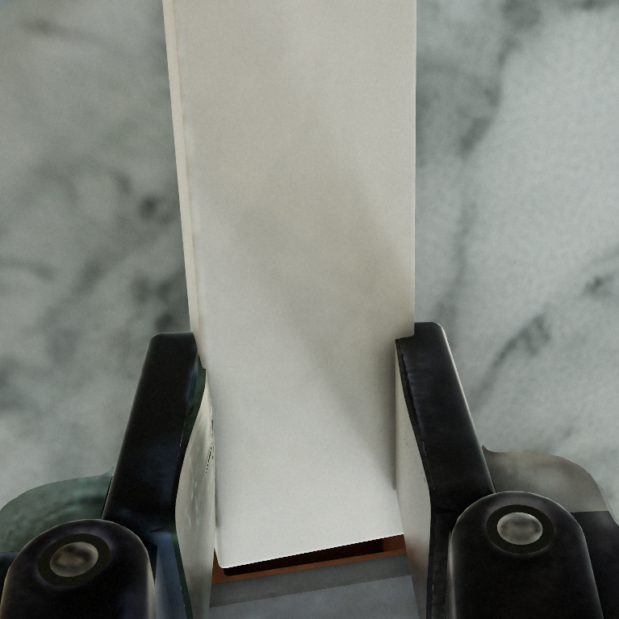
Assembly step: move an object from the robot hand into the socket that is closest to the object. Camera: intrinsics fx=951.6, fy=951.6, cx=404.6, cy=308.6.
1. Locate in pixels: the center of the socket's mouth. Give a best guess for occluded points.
(308, 536)

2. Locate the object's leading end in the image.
(308, 525)

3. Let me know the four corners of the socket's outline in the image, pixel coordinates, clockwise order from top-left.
(215, 524), (382, 501), (405, 548), (224, 576)

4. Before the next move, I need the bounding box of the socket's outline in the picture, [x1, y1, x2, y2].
[215, 501, 405, 576]

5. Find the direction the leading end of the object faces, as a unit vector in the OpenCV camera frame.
[0.00, 0.93, 0.36]

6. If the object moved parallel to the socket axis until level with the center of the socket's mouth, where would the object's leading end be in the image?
(310, 586)

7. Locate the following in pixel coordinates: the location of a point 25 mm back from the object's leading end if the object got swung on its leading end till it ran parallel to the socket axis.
(304, 360)

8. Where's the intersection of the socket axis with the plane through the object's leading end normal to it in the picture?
(307, 479)

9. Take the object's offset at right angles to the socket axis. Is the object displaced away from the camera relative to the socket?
No

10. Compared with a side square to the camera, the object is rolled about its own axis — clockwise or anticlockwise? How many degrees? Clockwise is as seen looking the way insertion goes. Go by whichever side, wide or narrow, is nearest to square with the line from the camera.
12 degrees anticlockwise

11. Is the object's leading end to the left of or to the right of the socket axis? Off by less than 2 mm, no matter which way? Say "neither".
neither

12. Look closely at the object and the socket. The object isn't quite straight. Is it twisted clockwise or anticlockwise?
anticlockwise

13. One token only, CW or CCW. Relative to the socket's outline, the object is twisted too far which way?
CCW

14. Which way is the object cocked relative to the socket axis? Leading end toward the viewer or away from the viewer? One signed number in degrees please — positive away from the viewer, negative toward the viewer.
+1

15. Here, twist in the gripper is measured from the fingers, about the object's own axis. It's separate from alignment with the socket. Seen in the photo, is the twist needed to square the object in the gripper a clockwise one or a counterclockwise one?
It's a clockwise twist.

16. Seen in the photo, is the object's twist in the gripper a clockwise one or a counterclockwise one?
It's a counterclockwise twist.
